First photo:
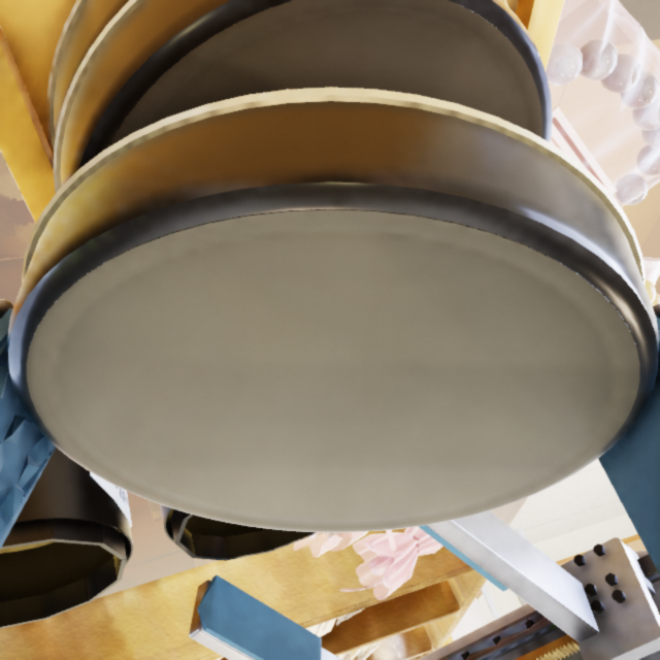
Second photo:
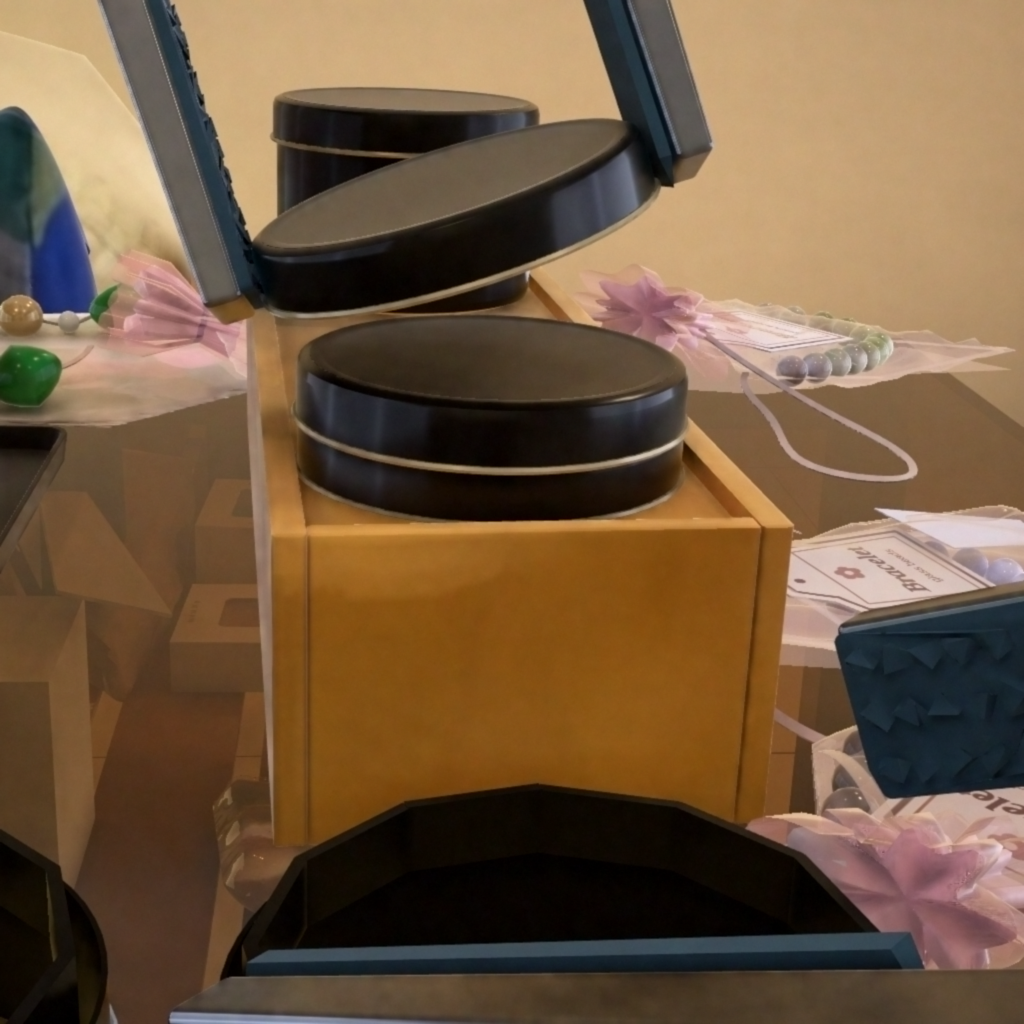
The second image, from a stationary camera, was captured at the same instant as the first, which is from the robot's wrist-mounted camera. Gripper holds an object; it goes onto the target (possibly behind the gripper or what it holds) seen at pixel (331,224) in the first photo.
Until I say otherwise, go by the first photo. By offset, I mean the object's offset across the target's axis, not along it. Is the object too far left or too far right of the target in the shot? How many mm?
Left, 6.0 mm

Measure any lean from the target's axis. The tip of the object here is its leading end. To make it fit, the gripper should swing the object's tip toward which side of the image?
Left

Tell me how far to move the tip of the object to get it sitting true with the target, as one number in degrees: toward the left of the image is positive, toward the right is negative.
18°
